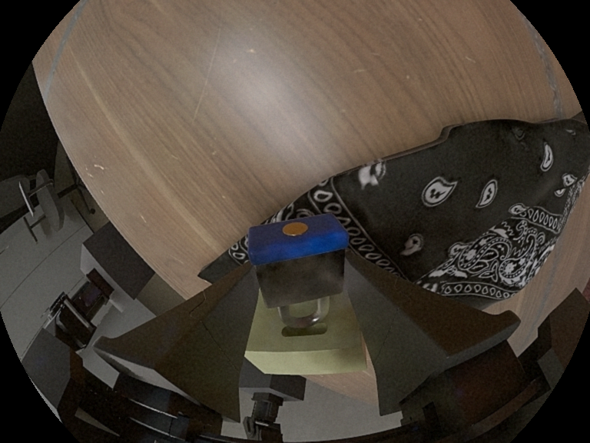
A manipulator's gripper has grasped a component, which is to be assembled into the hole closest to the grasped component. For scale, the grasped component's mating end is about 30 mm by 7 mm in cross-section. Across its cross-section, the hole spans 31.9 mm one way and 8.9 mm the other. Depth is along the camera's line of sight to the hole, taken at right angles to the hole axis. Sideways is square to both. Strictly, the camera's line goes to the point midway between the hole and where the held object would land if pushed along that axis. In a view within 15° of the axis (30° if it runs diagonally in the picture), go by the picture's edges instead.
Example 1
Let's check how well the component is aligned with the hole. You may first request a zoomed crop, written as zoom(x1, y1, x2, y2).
zoom(160, 190, 360, 390)
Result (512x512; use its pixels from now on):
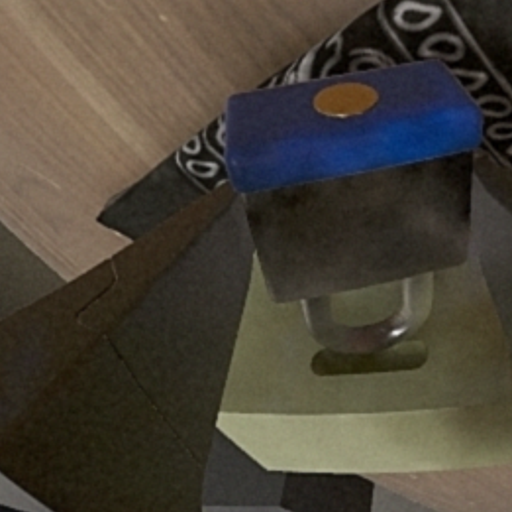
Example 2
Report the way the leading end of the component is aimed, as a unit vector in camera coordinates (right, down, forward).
[0.10, 0.88, 0.46]
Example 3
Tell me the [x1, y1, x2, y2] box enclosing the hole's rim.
[310, 340, 428, 375]
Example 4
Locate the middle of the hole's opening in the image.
(367, 359)
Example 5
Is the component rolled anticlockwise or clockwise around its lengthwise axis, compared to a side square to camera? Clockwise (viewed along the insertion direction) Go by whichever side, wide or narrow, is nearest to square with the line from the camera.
Anticlockwise
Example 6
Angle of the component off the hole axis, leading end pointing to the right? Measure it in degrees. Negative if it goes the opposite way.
-12.4
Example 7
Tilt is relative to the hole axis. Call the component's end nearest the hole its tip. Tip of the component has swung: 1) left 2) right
1
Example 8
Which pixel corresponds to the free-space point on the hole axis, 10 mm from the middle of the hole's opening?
(355, 338)
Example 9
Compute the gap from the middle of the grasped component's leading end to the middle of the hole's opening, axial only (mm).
5.7 mm
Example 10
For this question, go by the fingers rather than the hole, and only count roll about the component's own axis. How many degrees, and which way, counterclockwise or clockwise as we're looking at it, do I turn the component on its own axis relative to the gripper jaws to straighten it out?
10.5 degrees clockwise
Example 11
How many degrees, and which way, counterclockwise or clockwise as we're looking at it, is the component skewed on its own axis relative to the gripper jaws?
10.5 degrees counterclockwise
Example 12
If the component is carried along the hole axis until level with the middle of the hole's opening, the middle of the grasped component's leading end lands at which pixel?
(379, 357)
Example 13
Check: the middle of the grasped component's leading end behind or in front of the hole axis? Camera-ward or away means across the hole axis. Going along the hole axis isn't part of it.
In front
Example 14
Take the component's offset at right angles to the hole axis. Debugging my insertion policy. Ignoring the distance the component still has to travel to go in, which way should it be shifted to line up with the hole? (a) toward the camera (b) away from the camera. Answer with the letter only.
b
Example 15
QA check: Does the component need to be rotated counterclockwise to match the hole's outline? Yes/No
No
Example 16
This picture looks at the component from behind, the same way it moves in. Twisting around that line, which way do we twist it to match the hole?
Clockwise.
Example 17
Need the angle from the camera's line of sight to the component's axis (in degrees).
34.7°
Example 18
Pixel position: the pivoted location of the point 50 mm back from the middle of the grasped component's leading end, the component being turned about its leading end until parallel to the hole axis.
(296, 204)
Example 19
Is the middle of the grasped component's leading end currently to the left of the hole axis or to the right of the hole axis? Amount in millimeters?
Right, 2.7 mm
